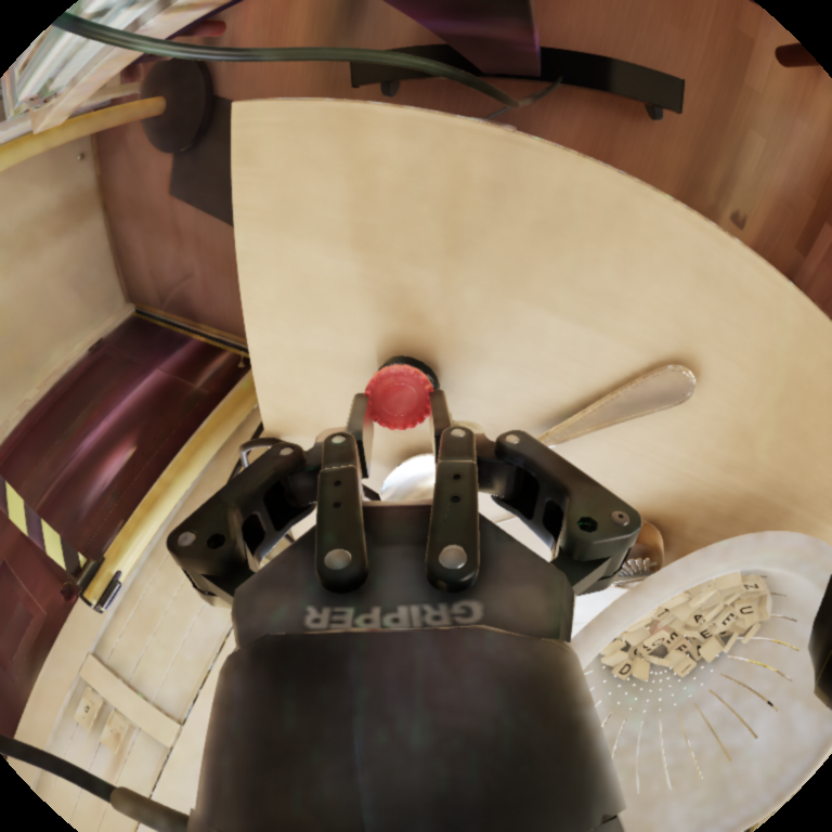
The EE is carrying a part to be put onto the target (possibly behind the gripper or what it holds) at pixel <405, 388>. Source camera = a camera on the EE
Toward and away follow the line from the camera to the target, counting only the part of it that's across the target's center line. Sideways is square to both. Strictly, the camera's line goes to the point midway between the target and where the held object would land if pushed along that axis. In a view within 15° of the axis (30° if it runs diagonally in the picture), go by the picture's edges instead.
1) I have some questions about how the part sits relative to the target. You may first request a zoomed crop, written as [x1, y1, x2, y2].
[340, 320, 460, 440]
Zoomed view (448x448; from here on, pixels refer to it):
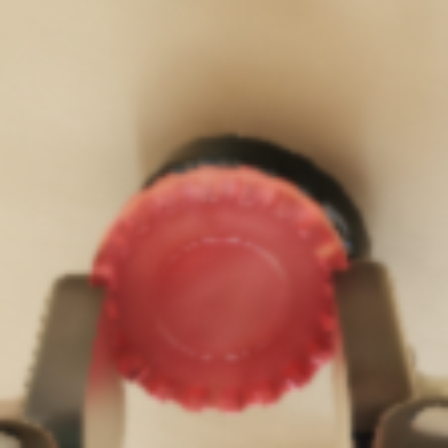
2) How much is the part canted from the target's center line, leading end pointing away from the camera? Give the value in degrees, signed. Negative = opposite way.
23.3
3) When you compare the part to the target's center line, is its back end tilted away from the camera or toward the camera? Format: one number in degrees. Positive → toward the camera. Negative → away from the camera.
23.3
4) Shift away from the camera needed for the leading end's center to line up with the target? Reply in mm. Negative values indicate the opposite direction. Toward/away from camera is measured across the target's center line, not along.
3.6
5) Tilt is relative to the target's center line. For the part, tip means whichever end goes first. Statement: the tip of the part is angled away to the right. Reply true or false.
false
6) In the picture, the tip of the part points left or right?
left
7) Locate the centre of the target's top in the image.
(242, 258)
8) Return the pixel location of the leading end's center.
(219, 283)
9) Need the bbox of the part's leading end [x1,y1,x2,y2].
[90, 163, 348, 394]
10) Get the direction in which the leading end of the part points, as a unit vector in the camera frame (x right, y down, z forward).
[-0.06, -0.50, 0.87]
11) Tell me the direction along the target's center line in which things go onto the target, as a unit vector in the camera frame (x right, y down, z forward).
[0.31, -0.68, 0.66]
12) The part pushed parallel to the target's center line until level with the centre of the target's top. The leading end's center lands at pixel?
(244, 237)
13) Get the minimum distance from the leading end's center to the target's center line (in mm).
3.7 mm
